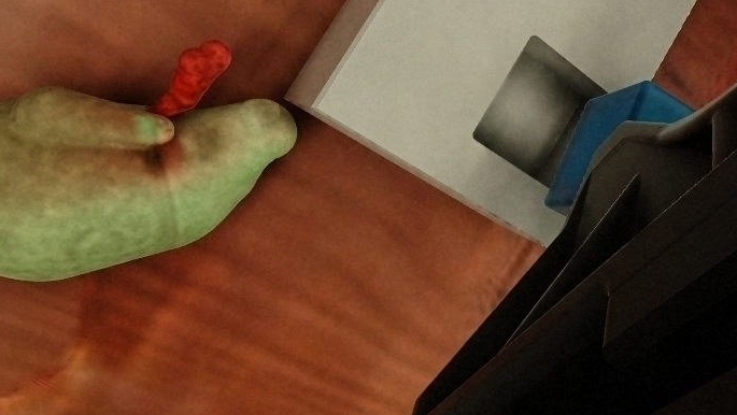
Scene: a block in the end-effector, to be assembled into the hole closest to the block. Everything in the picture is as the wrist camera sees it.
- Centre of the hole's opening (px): (547, 117)
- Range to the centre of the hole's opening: 19.0 cm
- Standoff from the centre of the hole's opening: 12.9 mm
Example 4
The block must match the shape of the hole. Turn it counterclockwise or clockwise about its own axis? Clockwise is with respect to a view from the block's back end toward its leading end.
Clockwise
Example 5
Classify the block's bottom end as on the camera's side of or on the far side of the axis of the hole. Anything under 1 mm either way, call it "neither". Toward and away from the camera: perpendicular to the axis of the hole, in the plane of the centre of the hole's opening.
Far side
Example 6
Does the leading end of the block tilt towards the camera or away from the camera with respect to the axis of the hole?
Away
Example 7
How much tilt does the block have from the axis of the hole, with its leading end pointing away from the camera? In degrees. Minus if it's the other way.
7
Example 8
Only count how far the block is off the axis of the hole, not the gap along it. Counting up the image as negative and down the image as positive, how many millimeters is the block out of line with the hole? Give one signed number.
+11.9 mm
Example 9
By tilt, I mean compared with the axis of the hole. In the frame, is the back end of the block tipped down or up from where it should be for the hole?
up
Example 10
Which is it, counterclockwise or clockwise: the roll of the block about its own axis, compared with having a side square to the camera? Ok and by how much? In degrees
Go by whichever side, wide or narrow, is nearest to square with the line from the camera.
32° clockwise
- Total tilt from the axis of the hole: 13°
